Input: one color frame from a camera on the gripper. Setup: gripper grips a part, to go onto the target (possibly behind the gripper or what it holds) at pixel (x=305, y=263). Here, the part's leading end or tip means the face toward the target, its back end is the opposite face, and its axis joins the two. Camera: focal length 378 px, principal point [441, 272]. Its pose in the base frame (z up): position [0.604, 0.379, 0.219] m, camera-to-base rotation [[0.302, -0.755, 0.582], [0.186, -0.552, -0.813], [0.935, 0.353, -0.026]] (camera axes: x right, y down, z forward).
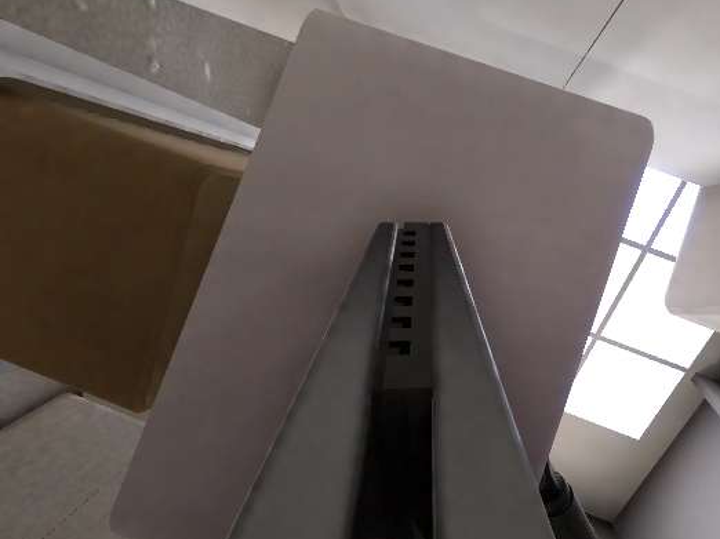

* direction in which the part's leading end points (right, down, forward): [-0.94, -0.34, 0.04]
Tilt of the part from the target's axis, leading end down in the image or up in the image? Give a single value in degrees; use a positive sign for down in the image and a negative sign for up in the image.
1
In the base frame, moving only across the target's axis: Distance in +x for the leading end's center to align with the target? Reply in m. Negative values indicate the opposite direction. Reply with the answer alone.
0.007
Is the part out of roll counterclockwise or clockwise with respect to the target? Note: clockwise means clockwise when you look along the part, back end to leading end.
clockwise
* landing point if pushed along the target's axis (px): [294, 258]
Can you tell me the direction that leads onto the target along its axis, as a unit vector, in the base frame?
[0.00, 0.00, -1.00]
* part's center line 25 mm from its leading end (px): [401, 298]
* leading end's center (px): [353, 280]
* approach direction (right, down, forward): [-0.94, -0.35, 0.03]
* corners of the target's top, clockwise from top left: [201, 166], [373, 199], [341, 297], [137, 421]
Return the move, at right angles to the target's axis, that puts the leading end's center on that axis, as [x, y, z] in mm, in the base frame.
[7.2, -14.0, 0.0]
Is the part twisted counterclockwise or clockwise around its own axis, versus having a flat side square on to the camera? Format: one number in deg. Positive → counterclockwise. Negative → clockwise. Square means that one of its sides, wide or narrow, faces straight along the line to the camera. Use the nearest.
3
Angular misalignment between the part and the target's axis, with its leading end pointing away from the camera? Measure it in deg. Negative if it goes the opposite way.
1
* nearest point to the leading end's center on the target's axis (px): [359, 284]
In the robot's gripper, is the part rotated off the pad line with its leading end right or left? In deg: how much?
69° left
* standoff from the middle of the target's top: 0.031 m
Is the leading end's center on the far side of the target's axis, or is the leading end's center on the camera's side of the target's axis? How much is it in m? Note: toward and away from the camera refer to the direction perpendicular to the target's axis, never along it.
0.016 m to the camera's side
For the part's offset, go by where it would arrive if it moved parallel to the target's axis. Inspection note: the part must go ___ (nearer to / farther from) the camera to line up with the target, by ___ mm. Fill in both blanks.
Farther from, 16 mm
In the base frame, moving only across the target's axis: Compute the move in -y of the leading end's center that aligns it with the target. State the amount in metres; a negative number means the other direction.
0.014
